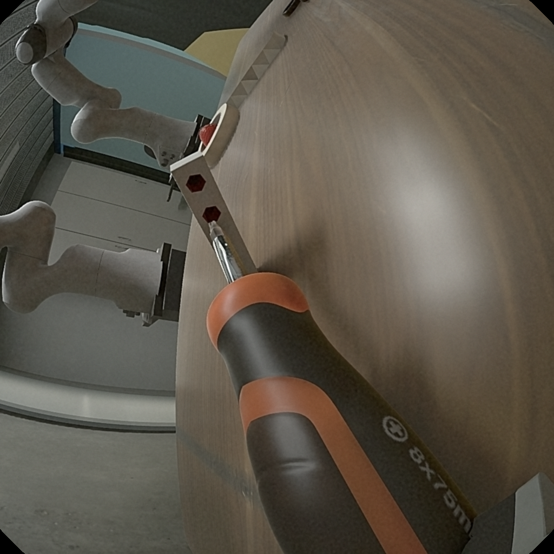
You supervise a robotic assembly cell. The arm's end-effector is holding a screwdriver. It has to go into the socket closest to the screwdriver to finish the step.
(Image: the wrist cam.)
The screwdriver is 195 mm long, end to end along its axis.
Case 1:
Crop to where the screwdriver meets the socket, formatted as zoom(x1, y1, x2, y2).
zoom(150, 180, 250, 280)
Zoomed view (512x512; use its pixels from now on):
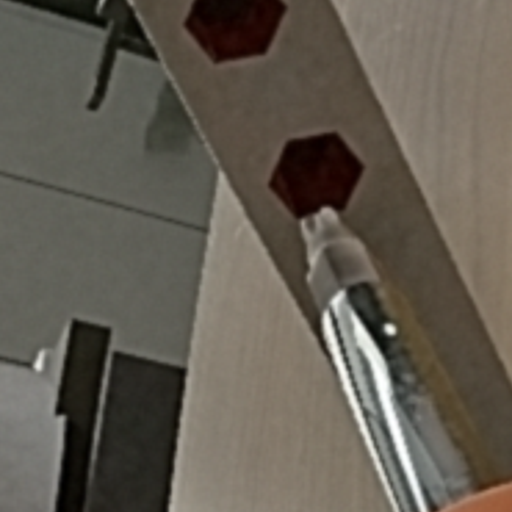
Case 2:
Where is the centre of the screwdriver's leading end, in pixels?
[319, 218]
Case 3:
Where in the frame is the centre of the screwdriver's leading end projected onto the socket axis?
[333, 211]
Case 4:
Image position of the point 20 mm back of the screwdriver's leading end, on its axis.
[356, 299]
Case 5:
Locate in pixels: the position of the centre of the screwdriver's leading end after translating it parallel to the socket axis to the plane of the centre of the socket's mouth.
[302, 182]
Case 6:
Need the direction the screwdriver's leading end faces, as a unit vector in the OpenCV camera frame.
[-0.39, -0.56, 0.74]
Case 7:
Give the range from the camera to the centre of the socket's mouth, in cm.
15.5 cm
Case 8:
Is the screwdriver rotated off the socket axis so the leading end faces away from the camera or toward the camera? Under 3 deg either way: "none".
none
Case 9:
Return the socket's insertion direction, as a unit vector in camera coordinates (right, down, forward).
[-0.38, -0.55, 0.74]
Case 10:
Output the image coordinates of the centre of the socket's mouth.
[316, 175]
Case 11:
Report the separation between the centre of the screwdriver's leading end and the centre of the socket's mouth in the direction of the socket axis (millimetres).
11
